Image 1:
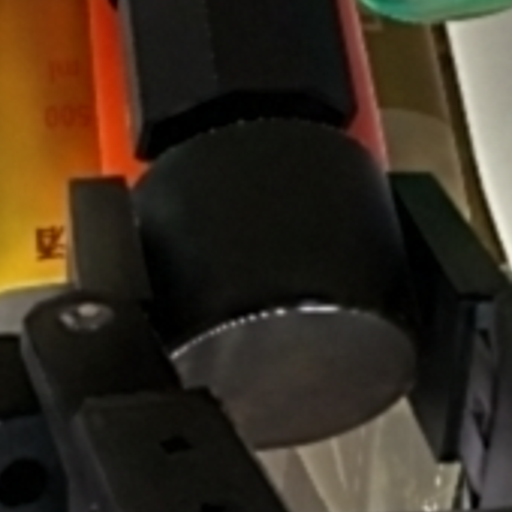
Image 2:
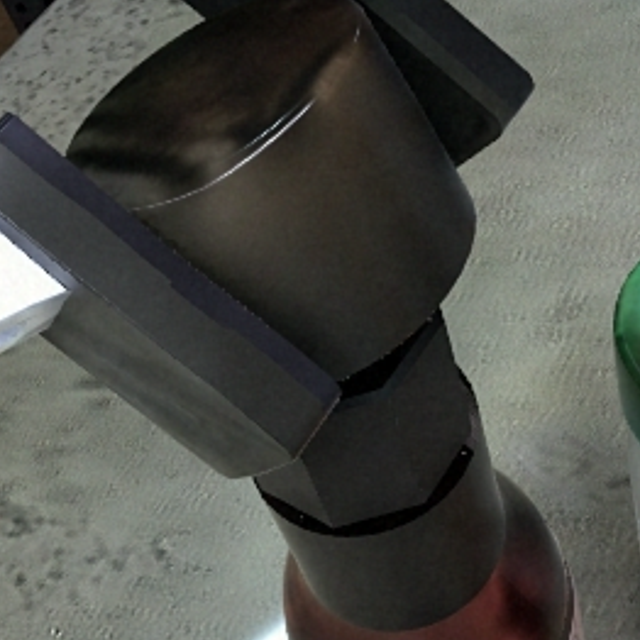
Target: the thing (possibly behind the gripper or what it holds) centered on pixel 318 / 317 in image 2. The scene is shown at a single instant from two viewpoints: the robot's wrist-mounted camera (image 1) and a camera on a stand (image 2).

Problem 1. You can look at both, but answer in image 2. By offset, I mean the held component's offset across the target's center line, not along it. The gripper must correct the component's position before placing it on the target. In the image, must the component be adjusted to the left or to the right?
To the left

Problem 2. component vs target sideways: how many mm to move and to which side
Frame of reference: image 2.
3.0 mm, left

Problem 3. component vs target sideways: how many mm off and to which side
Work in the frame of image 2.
3.0 mm, right

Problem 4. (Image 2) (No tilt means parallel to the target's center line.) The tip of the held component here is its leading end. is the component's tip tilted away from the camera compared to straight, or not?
no

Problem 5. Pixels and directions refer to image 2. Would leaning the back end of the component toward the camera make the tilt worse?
No

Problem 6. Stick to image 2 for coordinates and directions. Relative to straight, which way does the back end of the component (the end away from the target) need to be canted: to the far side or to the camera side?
Camera side

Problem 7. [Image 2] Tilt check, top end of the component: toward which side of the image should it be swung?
Right

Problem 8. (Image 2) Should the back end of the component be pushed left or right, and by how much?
Right, 13°

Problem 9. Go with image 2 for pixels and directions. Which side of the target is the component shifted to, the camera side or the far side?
The camera side, 2.4 mm.

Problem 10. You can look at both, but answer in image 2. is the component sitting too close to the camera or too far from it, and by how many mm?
too close to the camera, 2.4 mm

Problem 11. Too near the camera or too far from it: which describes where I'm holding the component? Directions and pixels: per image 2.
Too near the camera.
